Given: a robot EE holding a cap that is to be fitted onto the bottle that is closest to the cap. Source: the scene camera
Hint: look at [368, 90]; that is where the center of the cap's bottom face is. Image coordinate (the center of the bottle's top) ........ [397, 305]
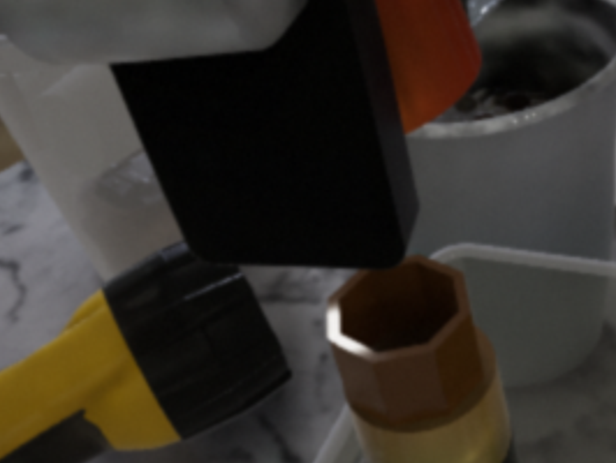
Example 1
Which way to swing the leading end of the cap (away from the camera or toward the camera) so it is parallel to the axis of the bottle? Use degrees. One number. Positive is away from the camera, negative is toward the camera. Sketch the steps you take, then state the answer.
If it were straight, the cap would be seen about 60° from end-on
It's seen about 64° from end-on
Its rear end leans 64 - 60 = 4° away from the camera, so its leading end points toward the camera
Final answer: 4

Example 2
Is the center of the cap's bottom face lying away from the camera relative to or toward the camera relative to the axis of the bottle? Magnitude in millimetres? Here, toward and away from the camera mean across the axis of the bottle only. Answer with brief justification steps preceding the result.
Leading end at [368, 90], bottle at [397, 305]
Gap along the axis ≈ 33.6 mm
Pushed straight on, it lands at [426, 329]
Its miss has a component of 30.0 px toward the camera
Scale that way ≈ 5.74 px/mm
Offset = 30.0 / 5.74 = 5.2 mm
Final answer: toward, 5.2 mm

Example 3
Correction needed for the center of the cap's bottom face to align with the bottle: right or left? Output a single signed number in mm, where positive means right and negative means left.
-2.7

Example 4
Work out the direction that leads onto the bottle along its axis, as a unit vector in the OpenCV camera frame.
[0.19, 0.80, 0.58]

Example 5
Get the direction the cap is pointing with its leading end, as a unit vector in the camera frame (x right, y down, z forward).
[0.30, 0.79, 0.53]
